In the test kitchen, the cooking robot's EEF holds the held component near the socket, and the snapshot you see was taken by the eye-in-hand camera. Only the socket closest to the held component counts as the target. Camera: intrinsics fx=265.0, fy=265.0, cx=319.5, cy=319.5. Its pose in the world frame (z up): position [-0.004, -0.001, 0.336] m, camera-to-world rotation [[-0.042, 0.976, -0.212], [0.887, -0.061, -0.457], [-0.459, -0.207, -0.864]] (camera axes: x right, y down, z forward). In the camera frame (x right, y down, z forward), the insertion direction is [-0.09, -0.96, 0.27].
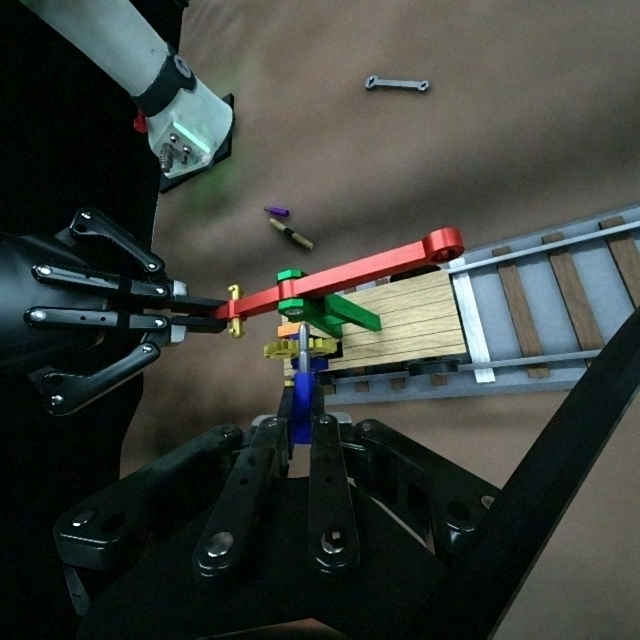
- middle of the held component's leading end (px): x=303, y=324

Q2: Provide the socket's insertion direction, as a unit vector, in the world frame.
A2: [-0.99, -0.14, 0.01]
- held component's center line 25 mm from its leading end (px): x=304, y=362
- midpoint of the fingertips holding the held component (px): x=305, y=402
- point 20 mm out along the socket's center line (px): x=296, y=341

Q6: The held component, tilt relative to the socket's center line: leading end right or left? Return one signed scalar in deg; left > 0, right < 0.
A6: -3

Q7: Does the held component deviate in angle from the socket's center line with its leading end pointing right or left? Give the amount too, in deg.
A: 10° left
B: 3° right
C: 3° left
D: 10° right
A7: B
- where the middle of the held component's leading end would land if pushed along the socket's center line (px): x=302, y=310
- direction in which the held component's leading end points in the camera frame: [-0.03, -0.97, 0.25]
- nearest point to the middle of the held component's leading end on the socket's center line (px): x=295, y=326

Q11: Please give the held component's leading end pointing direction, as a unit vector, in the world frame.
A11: [-1.00, -0.09, 0.00]

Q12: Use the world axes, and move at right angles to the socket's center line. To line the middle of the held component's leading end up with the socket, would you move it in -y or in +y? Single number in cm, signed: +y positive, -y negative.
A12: -0.60

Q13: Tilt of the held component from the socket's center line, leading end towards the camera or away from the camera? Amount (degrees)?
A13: 1° towards
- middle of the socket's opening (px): x=294, y=311

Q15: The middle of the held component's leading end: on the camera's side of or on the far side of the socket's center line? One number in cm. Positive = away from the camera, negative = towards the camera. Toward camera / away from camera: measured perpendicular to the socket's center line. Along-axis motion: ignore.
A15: -0.27
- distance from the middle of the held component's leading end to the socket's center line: 0.61 cm
